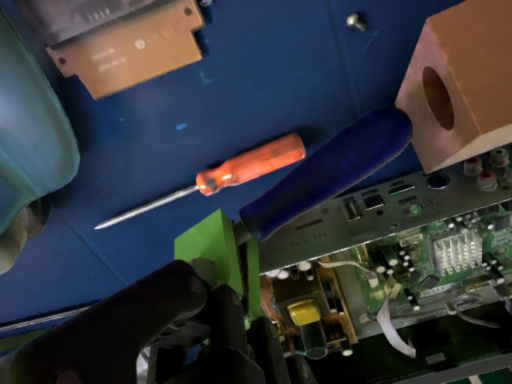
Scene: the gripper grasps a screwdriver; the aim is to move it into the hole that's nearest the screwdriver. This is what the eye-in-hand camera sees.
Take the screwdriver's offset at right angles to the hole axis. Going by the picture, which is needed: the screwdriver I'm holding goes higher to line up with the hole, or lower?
higher
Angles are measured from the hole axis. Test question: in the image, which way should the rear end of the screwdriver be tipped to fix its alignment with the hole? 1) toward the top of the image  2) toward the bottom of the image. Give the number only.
1
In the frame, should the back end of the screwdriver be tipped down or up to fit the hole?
up
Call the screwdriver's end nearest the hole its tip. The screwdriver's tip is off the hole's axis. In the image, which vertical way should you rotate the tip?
Down
